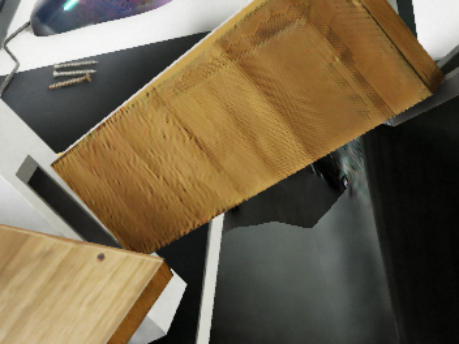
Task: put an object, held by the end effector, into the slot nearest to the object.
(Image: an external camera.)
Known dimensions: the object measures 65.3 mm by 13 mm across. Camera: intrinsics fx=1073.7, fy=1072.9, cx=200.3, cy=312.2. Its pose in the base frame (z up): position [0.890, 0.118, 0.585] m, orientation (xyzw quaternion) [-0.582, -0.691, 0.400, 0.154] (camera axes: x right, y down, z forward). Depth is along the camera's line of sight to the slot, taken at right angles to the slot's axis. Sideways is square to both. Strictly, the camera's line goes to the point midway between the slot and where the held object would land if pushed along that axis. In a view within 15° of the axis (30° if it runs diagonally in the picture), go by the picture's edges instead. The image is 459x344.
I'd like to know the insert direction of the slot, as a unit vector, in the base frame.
[0.00, -0.89, -0.46]
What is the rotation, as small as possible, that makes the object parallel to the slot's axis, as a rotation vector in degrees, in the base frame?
[-6, -6, 11]
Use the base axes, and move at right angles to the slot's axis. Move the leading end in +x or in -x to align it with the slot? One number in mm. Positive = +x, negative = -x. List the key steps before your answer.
Move down in the image ≈ -0.2 mm, along [0.35, 0.43, -0.83]
Move away from the camera ≈ -2.4 mm, along [-0.94, 0.16, -0.31]
x: -0.2 × 0.35 + -2.4 × -0.94 = 2.2 mm
So: +2.2
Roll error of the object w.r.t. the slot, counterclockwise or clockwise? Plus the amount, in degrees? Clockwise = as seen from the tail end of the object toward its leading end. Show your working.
Across its leading end, its midline runs from (56, 158) to (143, 254)
Matched to the slot, that would run from (51, 164) to (148, 247)
So it's rolled about 9° clockwise
So: clockwise, 9°
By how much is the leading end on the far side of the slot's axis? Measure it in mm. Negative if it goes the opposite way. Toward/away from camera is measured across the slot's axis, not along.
+2.4
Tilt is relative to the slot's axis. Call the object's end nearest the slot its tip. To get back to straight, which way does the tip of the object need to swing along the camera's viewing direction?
Toward the camera
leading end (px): (100, 207)
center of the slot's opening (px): (79, 219)
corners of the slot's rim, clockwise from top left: (37, 165), (127, 253), (119, 272), (27, 183)
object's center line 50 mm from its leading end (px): (152, 172)
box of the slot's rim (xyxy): [27, 165, 127, 272]
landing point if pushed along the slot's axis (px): (81, 218)
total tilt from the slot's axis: 14°
